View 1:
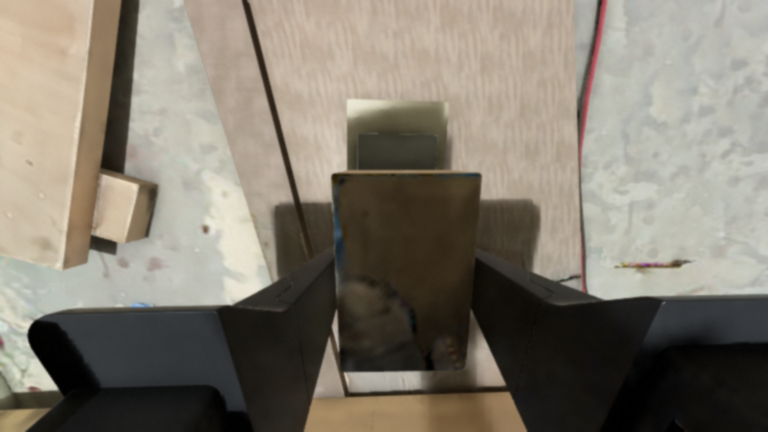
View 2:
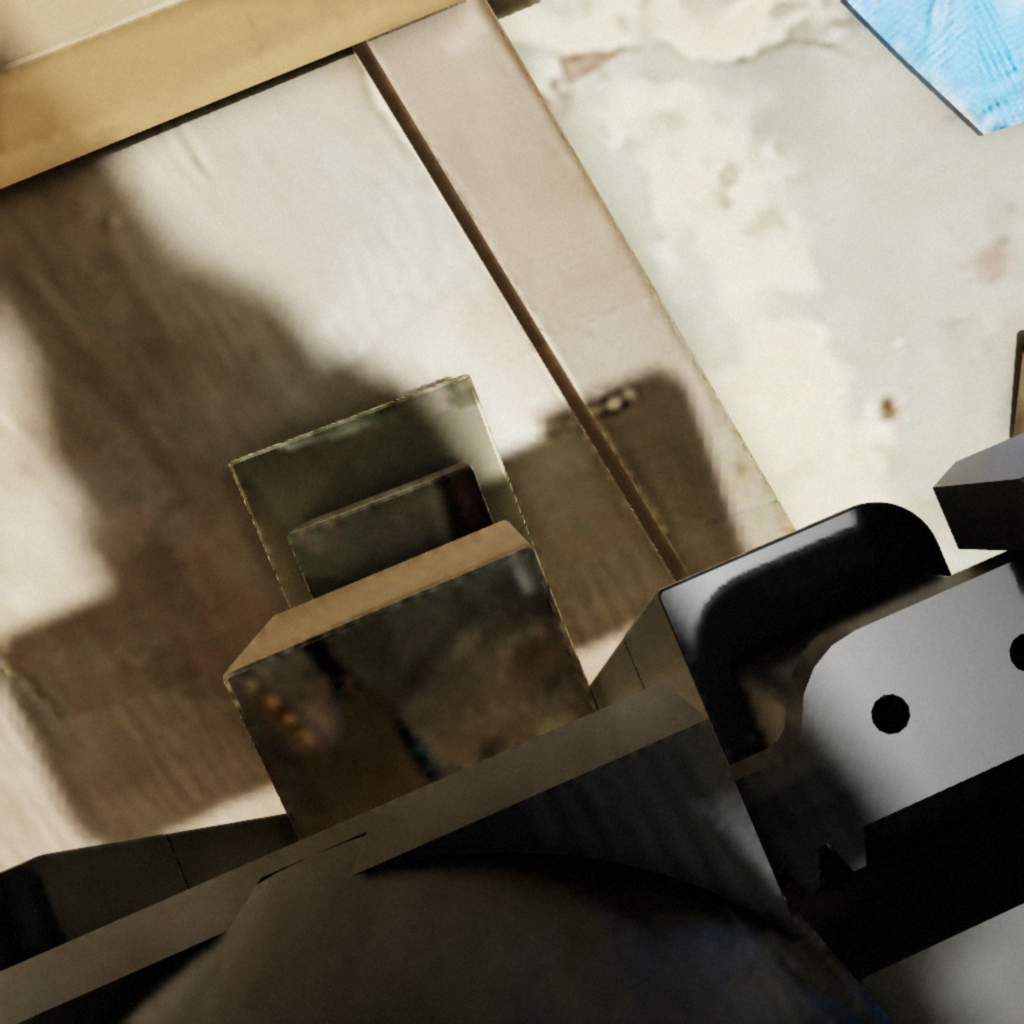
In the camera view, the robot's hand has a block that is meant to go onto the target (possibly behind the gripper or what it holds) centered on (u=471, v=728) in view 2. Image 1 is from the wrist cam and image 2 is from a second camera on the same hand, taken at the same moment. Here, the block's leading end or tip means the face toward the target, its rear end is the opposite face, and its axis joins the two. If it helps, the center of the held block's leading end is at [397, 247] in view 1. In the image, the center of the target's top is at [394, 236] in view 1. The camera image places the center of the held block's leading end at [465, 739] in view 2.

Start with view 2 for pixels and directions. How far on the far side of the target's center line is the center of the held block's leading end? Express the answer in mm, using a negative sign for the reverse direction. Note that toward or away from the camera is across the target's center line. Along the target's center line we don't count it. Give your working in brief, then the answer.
View 2: leading end at [465, 739], target at [471, 728]
View 1: leading end at [397, 247], target at [394, 236]
Let g be the gap along the axis, d the offset away from view 2's camera, and s the offset to the right in view 2
s ≈ -1.7 mm
In view 2 it looks 2.0 mm out along the axis: 0.38 g + 0.92 d + 0.01 s = 2.0
In view 1 it looks 6.1 mm out along the axis: 0.28 g - 0.87 d - 0.41 s = 6.1
Solving: g = 11.4 mm, d = -2.5 mm
Final answer: -2.5

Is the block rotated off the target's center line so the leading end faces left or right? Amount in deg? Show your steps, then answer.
Leading end at [465, 739]
10 mm back along its center line: [467, 760]
If it were straight, that would be at [468, 760]
The difference has a component of 0.4 px left
At about 5.18 px/mm, that's 0.4 / 5.18 = 0.1 mm
Its rear end leans asin(0.1 / 10) = 1° that way, so its leading end points right
Final answer: Right, 1°

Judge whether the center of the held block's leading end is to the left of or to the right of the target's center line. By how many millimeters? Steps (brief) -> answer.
Leading end at [465, 739], target at [471, 728]
Gap along the axis ≈ 11.3 mm
Pushed straight on, it lands at [462, 719]
Its miss has a component of 7.6 px left
Scale that way ≈ 4.53 px/mm
Offset = 7.6 / 4.53 = 1.7 mm
Final answer: Left, 1.7 mm

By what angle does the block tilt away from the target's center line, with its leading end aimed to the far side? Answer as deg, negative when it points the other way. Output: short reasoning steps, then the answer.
Leading end at [465, 739]
10 mm back along its center line: [467, 760]
If it were straight, that would be at [468, 760]
The difference has a component of 0.6 px to the near side
At about 4.91 px/mm, that's 0.6 / 4.91 = 0.1 mm
Its rear end leans asin(0.1 / 10) = 1° that way, so its leading end points to the far side
Final answer: 1

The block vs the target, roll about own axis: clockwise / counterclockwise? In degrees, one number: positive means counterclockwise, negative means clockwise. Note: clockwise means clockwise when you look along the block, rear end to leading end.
1
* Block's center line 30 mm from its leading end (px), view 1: [403, 273]
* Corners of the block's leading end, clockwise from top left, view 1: [345, 170], [450, 169], [442, 314], [350, 315]
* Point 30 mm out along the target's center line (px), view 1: [398, 255]
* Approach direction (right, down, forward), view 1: [-0.01, -0.20, 0.98]
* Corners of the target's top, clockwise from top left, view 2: [282, 533], [472, 461], [639, 902], [469, 975]
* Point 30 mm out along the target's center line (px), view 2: [482, 792]
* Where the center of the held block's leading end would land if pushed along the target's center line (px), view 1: [396, 240]
